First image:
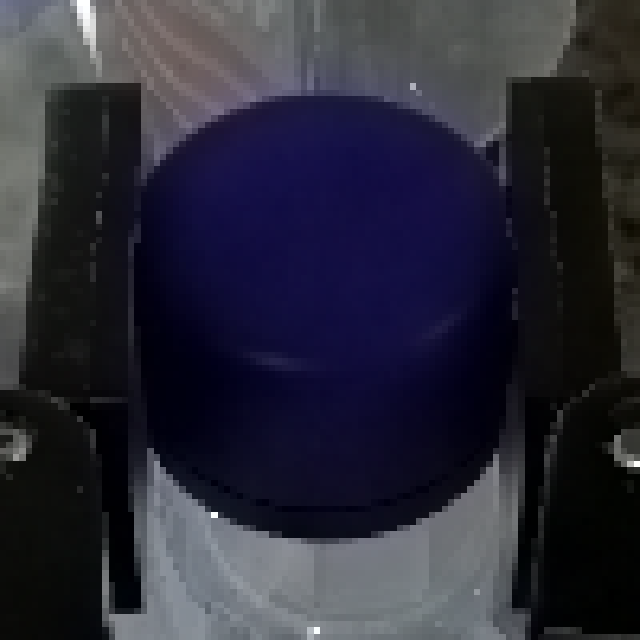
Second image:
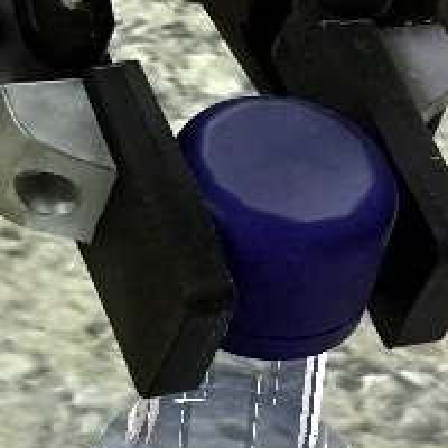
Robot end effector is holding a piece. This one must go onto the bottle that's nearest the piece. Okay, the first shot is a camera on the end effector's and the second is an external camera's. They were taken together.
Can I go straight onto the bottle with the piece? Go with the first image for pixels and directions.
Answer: No. Swing the piece's rear end 15.9° toward the viewer, pivoting on its bottom. Shift the piece 1.8 mm to the right. Then push it straight on.
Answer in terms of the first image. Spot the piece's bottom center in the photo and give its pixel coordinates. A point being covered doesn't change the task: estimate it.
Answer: x=326, y=390
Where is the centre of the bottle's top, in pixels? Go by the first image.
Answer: x=349, y=413
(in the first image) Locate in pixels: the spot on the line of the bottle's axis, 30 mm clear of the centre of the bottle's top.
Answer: x=349, y=249
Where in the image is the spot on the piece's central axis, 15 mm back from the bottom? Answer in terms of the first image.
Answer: x=322, y=262
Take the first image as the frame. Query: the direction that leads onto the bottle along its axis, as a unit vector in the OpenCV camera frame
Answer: [0.00, 0.40, 0.91]
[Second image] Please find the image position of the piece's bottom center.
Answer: x=253, y=280
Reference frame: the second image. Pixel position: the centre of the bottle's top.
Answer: x=238, y=327
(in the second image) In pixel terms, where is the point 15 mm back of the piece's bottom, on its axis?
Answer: x=279, y=194
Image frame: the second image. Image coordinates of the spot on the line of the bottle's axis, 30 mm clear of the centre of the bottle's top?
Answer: x=260, y=116
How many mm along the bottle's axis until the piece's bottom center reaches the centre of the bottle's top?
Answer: 6.2 mm
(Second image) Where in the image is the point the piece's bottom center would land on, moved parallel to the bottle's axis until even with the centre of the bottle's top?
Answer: x=248, y=322
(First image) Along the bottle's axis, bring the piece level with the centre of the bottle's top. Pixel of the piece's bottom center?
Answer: x=327, y=421
